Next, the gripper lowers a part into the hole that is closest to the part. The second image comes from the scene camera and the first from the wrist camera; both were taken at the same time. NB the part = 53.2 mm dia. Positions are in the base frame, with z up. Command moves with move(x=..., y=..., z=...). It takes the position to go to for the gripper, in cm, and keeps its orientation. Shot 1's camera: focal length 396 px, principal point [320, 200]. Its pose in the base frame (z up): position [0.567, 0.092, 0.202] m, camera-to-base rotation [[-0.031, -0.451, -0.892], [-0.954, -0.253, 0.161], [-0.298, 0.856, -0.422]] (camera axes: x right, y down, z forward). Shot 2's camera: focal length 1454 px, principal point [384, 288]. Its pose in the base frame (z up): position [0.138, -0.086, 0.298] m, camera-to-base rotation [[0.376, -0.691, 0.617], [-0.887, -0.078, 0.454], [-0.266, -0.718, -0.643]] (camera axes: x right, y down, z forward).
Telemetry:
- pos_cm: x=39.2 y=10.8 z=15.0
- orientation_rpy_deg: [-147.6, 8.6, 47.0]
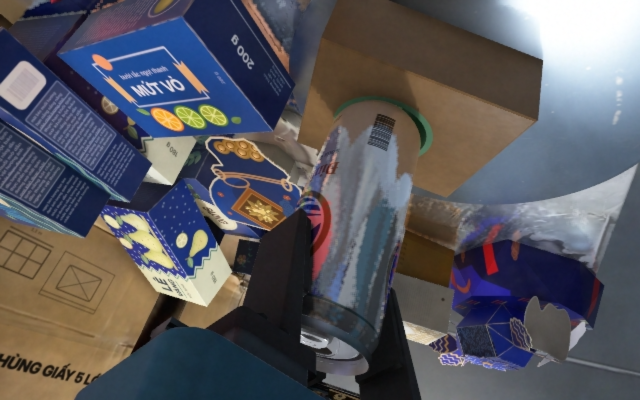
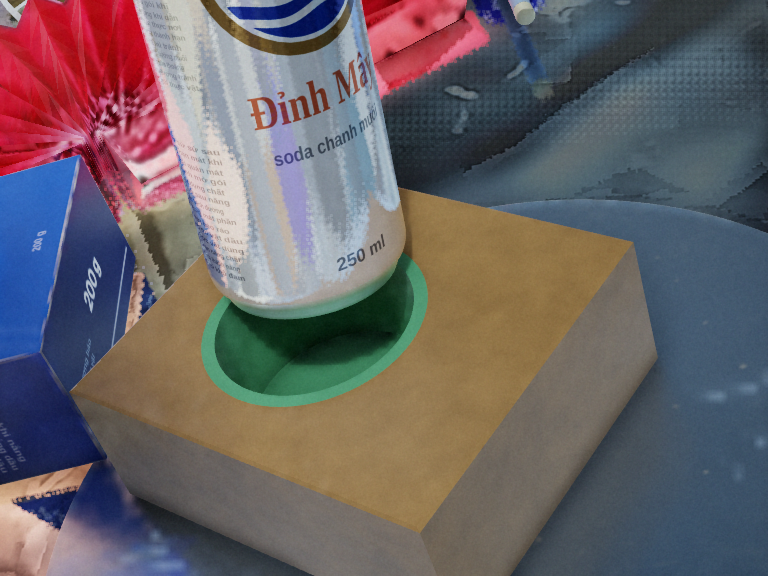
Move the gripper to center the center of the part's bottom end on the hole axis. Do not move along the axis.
move(x=38.3, y=10.6, z=15.0)
